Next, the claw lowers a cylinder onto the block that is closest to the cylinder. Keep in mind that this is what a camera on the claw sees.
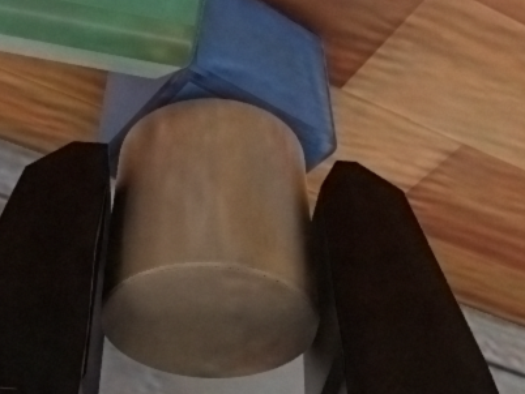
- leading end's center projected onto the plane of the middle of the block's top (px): (211, 151)
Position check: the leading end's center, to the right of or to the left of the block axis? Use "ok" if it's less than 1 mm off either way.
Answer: ok
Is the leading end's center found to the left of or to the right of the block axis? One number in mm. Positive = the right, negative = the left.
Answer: 0
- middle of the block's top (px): (212, 161)
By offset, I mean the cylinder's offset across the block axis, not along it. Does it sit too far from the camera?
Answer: No.
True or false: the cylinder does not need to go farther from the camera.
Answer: False
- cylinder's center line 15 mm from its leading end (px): (210, 240)
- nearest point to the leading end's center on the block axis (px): (212, 170)
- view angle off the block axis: 49.5°
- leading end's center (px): (211, 160)
